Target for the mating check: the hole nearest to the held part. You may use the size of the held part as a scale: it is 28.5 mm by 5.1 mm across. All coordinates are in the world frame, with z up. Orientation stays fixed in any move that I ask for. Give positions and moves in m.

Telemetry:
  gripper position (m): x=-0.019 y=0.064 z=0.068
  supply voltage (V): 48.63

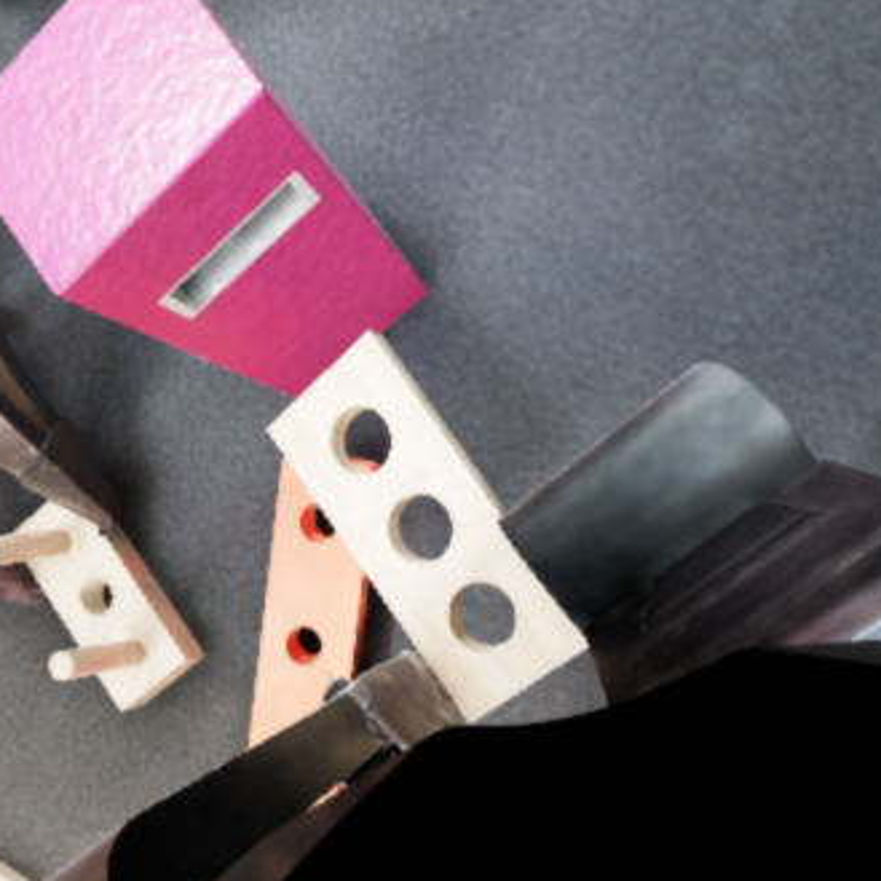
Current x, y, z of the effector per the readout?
x=-0.019 y=0.064 z=0.068

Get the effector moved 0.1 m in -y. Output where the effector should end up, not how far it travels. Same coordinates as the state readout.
x=-0.019 y=-0.036 z=0.068
